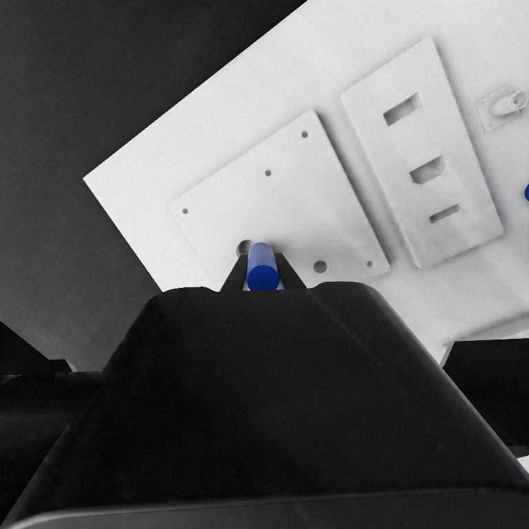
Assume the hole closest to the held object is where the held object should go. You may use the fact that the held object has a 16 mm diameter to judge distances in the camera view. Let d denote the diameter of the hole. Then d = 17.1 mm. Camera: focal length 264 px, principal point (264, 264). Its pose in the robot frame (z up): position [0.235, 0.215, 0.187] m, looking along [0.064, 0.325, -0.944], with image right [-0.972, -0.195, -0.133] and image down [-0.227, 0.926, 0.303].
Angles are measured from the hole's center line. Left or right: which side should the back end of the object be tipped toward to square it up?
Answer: Left
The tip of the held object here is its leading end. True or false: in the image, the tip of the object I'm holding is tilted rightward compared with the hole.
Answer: False
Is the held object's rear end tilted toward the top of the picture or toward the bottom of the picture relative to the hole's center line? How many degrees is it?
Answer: 0°
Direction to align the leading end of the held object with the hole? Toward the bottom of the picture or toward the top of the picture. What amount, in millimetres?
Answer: Down, 0.4 mm
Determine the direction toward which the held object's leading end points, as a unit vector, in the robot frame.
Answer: [0.17, 0.03, -0.99]
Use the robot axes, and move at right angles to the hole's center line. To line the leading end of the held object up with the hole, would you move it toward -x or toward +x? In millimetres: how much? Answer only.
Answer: +x, 8.8 mm
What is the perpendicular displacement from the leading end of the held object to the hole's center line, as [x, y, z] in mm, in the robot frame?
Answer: [8.8, 2.2, 0.0]
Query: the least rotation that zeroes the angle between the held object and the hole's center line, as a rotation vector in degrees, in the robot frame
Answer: [-2, 10, 0]
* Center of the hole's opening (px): (248, 252)
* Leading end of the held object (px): (260, 253)
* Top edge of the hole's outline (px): (248, 239)
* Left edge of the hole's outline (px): (236, 251)
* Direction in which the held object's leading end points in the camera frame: [-0.04, -0.31, 0.95]
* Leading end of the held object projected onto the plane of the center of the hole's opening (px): (261, 252)
